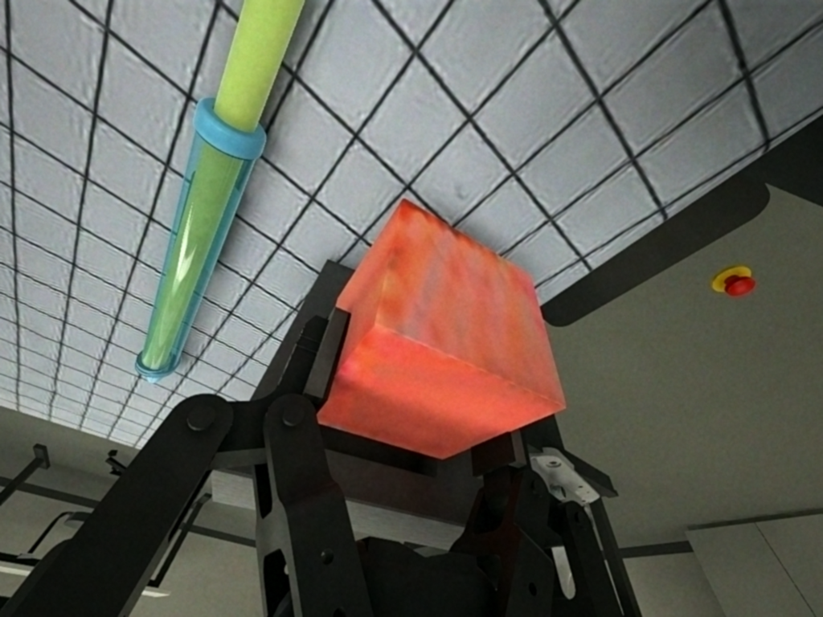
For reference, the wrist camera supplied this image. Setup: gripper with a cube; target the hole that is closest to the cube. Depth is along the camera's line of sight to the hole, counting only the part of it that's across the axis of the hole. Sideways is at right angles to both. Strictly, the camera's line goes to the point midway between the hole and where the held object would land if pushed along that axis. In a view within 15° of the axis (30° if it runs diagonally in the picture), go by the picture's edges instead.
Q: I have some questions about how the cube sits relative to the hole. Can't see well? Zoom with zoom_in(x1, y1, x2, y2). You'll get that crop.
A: zoom_in(220, 230, 570, 580)
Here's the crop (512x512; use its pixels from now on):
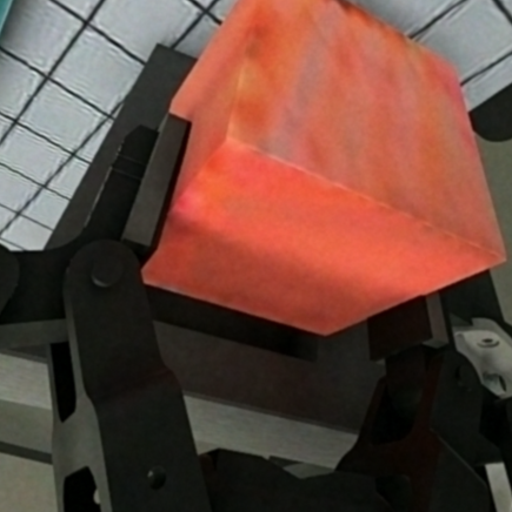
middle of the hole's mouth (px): (229, 230)
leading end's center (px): (243, 209)
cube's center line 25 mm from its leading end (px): (279, 174)
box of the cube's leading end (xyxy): [109, 100, 327, 338]
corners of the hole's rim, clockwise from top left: (157, 126), (323, 186), (321, 364), (81, 301)
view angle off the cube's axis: 38 degrees
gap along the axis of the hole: 10.8 mm
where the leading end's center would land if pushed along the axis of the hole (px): (233, 224)

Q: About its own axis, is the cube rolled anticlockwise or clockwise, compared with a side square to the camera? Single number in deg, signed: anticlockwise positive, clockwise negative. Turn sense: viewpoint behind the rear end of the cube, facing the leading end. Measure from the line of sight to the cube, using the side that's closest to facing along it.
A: 31

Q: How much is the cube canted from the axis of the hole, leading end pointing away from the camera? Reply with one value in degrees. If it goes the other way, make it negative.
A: 1

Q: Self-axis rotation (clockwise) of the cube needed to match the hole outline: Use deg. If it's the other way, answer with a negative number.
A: 2

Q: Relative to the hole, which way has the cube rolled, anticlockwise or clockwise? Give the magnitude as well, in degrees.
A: 2 degrees anticlockwise

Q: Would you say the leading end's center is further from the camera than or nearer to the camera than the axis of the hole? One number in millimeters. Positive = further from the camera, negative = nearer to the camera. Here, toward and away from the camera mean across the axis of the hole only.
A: 3.3

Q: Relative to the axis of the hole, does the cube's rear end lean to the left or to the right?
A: right
